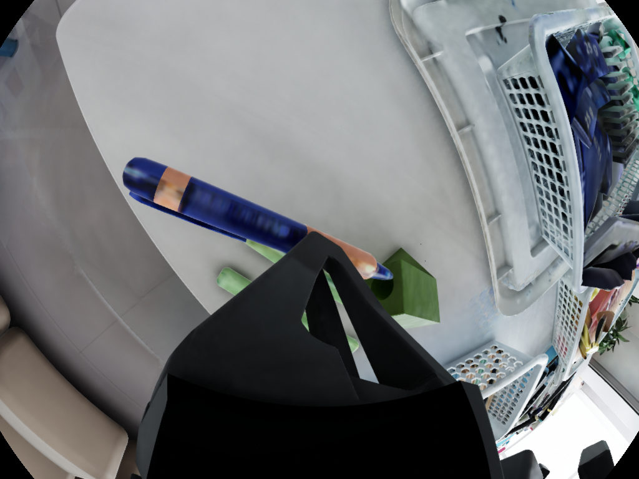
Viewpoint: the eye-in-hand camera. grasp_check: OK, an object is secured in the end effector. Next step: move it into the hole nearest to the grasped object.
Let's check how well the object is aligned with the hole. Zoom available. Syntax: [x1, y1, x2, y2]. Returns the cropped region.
[330, 210, 450, 330]
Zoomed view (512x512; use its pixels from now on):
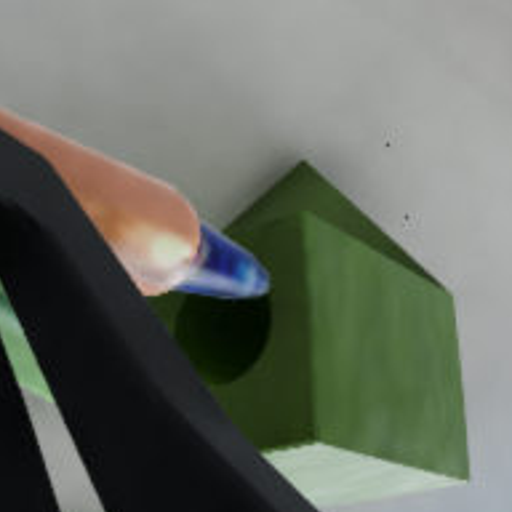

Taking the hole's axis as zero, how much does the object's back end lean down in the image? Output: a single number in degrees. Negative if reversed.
2

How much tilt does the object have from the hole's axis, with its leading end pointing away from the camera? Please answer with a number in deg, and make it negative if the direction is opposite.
-6

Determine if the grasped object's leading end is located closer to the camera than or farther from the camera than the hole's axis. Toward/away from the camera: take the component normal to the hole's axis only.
Closer

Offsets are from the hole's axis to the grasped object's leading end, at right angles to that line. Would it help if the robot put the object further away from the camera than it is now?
Yes

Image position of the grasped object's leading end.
[260, 283]

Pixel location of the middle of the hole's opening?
[221, 326]

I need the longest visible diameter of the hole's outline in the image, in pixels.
121 px

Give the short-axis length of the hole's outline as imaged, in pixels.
92 px

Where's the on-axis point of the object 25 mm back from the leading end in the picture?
[103, 223]

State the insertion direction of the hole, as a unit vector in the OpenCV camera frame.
[0.75, 0.35, 0.56]

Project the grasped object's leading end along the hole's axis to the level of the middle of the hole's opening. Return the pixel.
[272, 289]

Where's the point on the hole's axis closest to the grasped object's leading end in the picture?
[207, 321]
